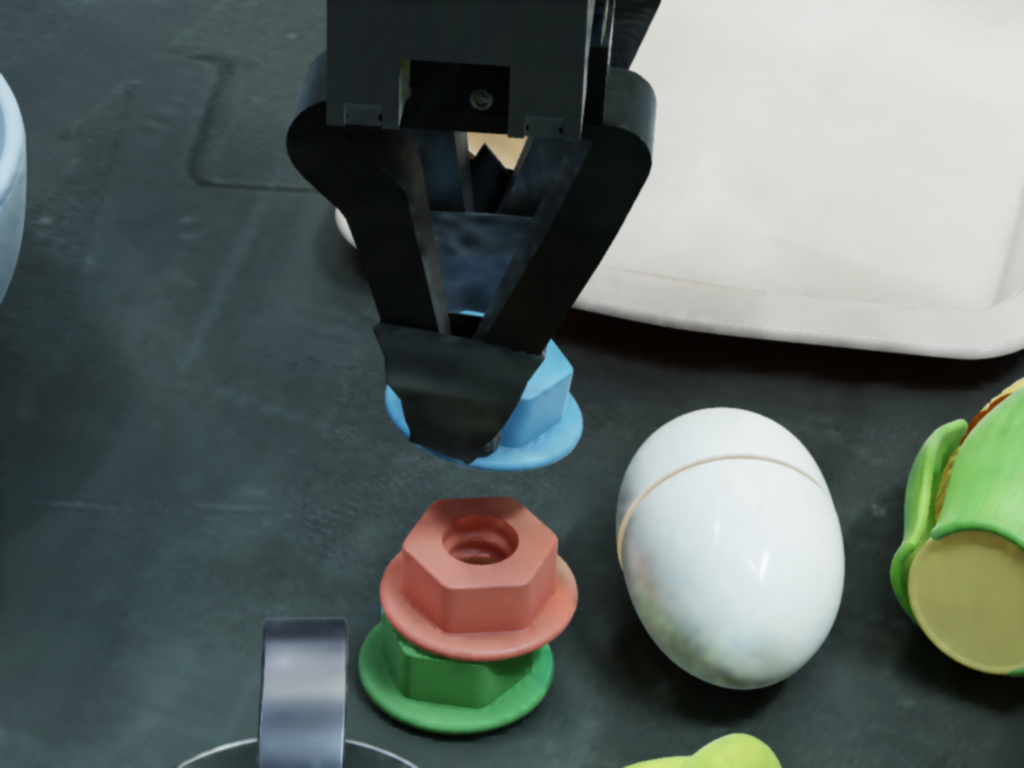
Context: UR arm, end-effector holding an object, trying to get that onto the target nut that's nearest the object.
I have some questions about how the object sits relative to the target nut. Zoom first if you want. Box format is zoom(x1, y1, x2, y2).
zoom(240, 210, 670, 640)
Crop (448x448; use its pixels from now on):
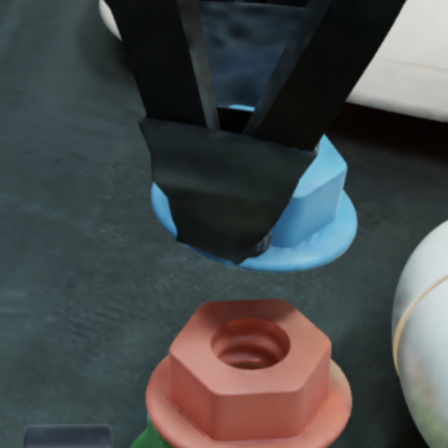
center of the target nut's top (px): [250, 343]
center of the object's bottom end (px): [253, 214]
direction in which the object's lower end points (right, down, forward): [-0.18, 0.82, 0.55]
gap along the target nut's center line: 16.6 mm
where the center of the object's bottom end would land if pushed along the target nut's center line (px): [250, 292]

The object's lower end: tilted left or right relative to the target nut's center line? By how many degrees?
9° left

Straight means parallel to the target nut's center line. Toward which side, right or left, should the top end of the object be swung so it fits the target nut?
left

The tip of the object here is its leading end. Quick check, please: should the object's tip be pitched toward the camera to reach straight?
No

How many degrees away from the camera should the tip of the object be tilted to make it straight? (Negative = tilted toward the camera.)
3°

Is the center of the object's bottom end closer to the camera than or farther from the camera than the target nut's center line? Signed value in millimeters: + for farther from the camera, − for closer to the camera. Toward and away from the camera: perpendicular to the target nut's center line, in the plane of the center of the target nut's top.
13.5
